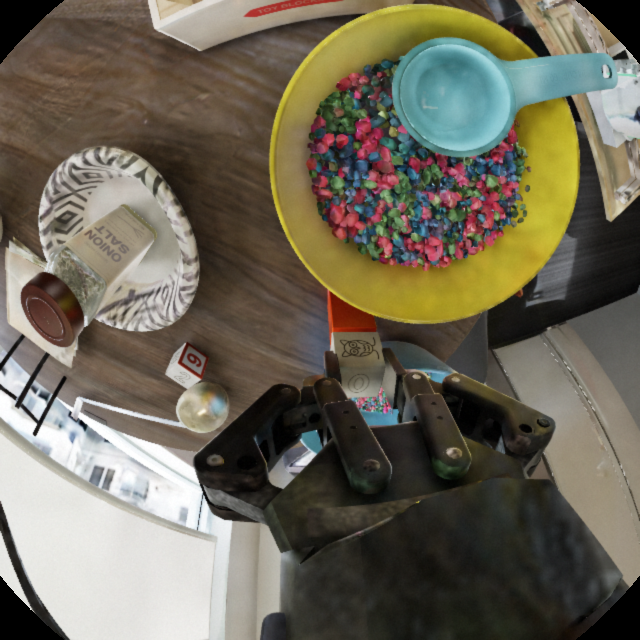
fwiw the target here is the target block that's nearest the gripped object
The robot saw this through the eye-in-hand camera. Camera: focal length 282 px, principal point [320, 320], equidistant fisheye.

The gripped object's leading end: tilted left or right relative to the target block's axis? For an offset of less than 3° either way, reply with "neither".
neither
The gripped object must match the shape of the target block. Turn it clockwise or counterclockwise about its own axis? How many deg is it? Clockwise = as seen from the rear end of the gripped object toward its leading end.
Counterclockwise, 1.9°
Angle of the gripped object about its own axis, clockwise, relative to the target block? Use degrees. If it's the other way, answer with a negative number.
1.9
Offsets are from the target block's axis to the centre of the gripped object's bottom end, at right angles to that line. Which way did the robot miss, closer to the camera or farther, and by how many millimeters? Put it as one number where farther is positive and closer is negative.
+2 mm
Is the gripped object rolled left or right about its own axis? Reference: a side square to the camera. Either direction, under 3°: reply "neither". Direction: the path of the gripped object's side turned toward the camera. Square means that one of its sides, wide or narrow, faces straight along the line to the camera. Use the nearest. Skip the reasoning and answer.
Right
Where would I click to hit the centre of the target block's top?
[353, 344]
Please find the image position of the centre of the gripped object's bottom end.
[352, 348]
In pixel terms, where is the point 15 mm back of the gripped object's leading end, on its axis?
[355, 365]
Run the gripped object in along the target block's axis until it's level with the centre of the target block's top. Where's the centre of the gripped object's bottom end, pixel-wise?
[352, 346]
